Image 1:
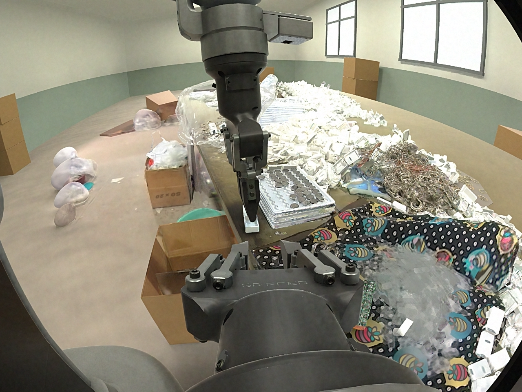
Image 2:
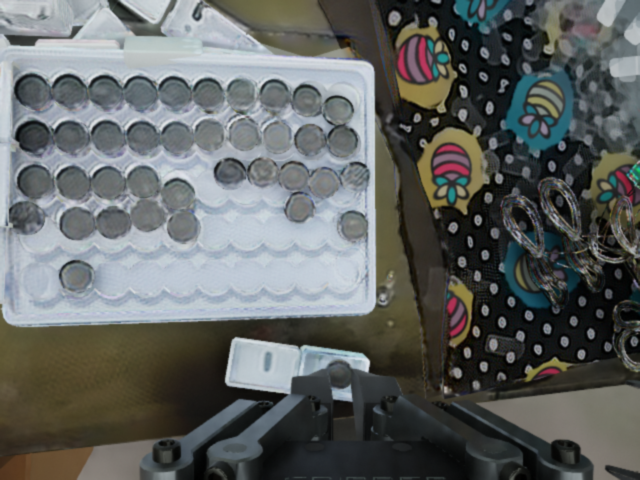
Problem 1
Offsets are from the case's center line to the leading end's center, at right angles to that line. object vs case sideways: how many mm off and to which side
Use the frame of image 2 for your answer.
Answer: 2 mm, right
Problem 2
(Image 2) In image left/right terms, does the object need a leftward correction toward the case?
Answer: Yes
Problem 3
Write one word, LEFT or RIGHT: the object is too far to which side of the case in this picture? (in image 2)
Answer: RIGHT
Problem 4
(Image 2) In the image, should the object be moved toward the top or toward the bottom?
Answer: Bottom
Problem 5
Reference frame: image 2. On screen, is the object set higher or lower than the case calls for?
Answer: higher
